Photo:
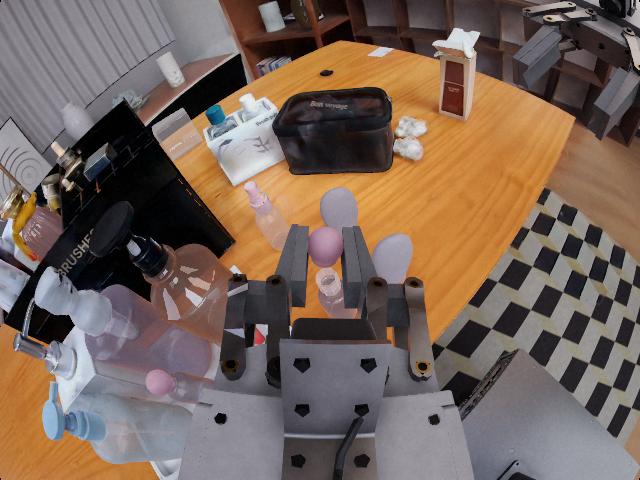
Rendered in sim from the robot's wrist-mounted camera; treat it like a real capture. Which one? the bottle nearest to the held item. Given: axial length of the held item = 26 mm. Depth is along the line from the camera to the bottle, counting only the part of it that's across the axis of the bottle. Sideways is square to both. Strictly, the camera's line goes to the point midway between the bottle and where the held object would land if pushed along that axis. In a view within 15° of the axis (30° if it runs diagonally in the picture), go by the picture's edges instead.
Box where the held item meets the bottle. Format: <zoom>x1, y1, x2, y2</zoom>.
<zoom>270, 210, 370, 310</zoom>
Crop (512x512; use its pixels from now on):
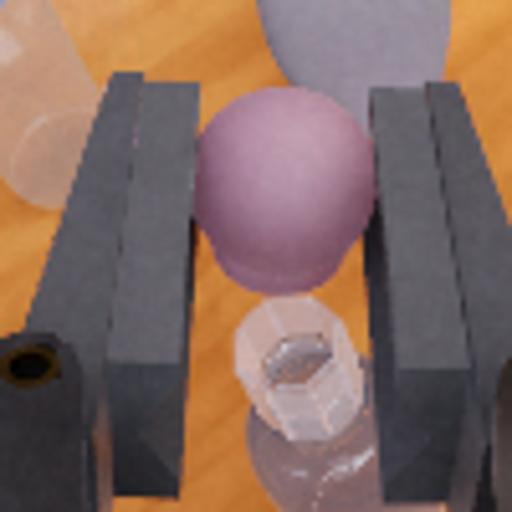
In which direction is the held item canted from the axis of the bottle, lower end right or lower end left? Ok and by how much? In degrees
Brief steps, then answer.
Lower end at [279, 241]
20 mm back along its center line: [285, 146]
If it were straight, that would be at [246, 166]
The difference has a component of 43.6 px right
At about 7.74 px/mm, that's 43.6 / 7.74 = 5.6 mm
Its top leans asin(5.6 / 20) = 16° that way, so its lower end points left
=> 16° left
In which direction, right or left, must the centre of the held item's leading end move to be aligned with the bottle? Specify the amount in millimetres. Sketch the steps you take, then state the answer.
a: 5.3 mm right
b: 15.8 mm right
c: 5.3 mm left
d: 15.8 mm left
Lower end at [279, 241], bottle at [286, 342]
Gap along the axis ≈ 29.4 mm
Pushed straight on, it lands at [317, 330]
Its miss has a component of 33.4 px right
Scale that way ≈ 6.32 px/mm
Offset = 33.4 / 6.32 = 5.3 mm
=> c
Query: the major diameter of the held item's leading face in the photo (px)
137
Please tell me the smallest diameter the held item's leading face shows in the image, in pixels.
107
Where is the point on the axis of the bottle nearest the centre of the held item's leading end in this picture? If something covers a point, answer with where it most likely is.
[243, 254]
